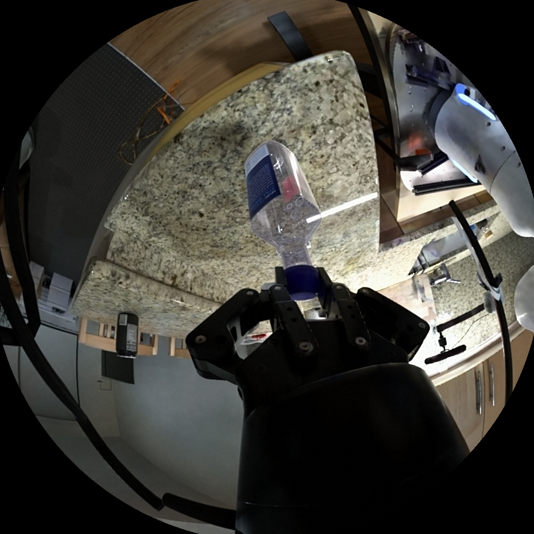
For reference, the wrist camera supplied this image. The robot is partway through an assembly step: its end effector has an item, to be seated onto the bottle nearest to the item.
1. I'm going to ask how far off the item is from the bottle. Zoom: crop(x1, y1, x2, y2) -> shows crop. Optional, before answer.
crop(250, 220, 350, 320)
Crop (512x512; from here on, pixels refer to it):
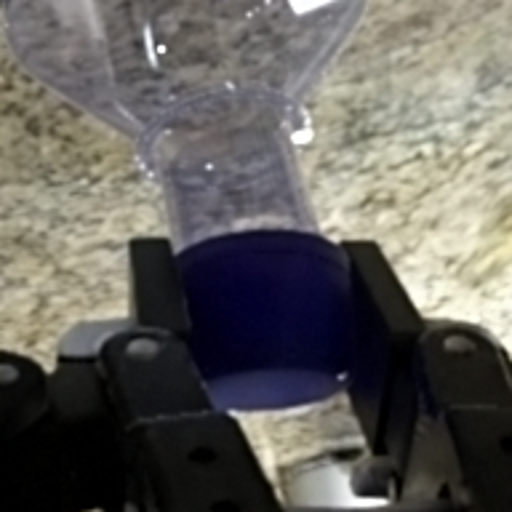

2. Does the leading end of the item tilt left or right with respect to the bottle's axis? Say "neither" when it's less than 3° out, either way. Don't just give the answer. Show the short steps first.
Leading end at (256, 267)
20 mm back along its center line: (264, 380)
If it were straight, that would be at (280, 377)
The difference has a component of 16.4 px left
At about 6.16 px/mm, that's 16.4 / 6.16 = 2.7 mm
Its tail end leans asin(2.7 / 20) = 8° that way, so its leading end points right
Answer: Right

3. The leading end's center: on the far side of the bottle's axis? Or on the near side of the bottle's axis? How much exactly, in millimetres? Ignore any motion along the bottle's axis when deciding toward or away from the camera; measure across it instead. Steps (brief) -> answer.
Leading end at (256, 267), bottle at (247, 247)
Gap along the axis ≈ 2.8 mm
Pushed straight on, it lands at (252, 253)
Its miss has a component of 6.6 px to the far side
Scale that way ≈ 2.5 px/mm
Offset = 6.6 / 2.5 = 2.6 mm
Answer: Far side, 2.6 mm

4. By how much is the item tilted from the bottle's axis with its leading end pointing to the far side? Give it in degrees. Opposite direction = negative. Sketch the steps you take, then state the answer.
If it were straight, the item would be seen about 66° from end-on
It's seen about 67° from end-on
Its tail end leans 67 - 66 = 1° to the far side, so its leading end points to the near side
Answer: -1
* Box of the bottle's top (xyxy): [175, 209, 320, 280]
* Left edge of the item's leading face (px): (165, 276)
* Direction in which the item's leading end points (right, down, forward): [0.00, -0.91, 0.42]
